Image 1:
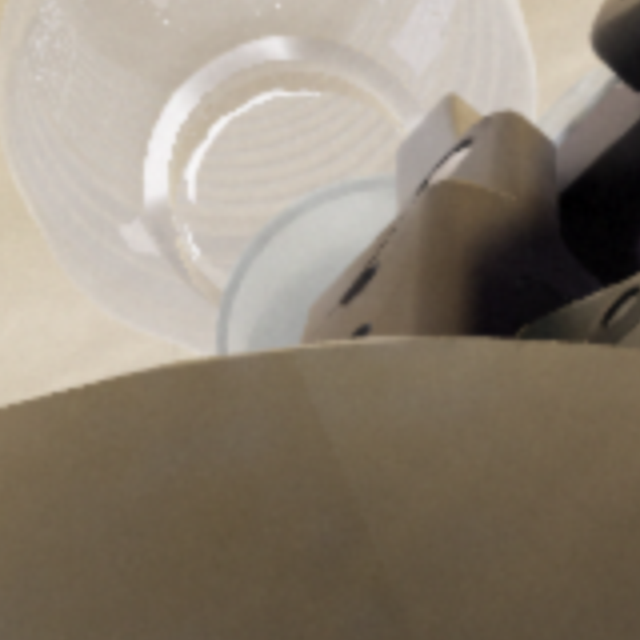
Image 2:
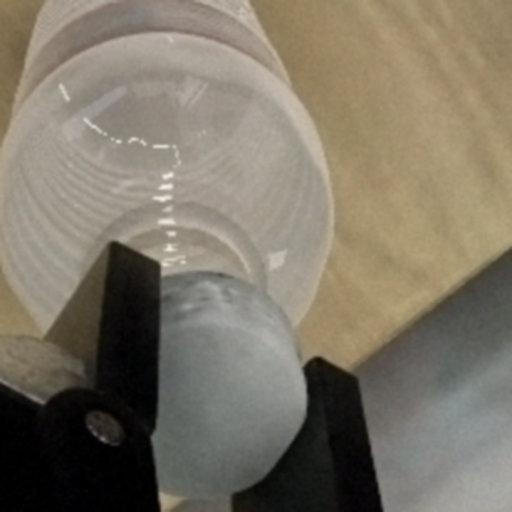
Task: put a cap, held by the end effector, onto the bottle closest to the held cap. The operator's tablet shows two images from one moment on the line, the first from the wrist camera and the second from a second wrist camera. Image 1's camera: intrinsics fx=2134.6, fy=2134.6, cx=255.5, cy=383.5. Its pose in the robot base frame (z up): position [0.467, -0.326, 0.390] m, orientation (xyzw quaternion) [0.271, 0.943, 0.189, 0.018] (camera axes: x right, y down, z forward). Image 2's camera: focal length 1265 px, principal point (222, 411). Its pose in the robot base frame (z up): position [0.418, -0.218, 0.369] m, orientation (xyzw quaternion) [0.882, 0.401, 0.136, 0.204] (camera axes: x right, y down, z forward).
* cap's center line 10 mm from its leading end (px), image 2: (202, 404)
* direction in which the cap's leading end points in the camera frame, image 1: [-0.09, -0.42, 0.90]
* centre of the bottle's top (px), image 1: (296, 193)

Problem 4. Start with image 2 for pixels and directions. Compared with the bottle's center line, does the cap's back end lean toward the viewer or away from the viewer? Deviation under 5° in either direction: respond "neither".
neither

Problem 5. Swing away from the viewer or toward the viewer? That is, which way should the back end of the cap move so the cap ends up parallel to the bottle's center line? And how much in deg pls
1° away
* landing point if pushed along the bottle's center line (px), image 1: (339, 211)
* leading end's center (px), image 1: (381, 329)

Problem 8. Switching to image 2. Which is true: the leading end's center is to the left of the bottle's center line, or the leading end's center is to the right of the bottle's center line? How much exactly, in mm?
1.7 mm right
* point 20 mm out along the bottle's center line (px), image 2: (179, 355)

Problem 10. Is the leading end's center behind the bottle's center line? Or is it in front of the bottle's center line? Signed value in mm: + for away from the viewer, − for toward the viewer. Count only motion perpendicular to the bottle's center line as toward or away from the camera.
-4.5

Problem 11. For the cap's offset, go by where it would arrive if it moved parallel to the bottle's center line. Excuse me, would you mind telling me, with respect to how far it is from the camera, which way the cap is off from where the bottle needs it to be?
Too near the camera
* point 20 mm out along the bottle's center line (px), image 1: (314, 255)
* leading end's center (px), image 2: (194, 371)
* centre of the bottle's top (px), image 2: (174, 301)
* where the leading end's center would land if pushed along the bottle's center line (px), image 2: (181, 274)
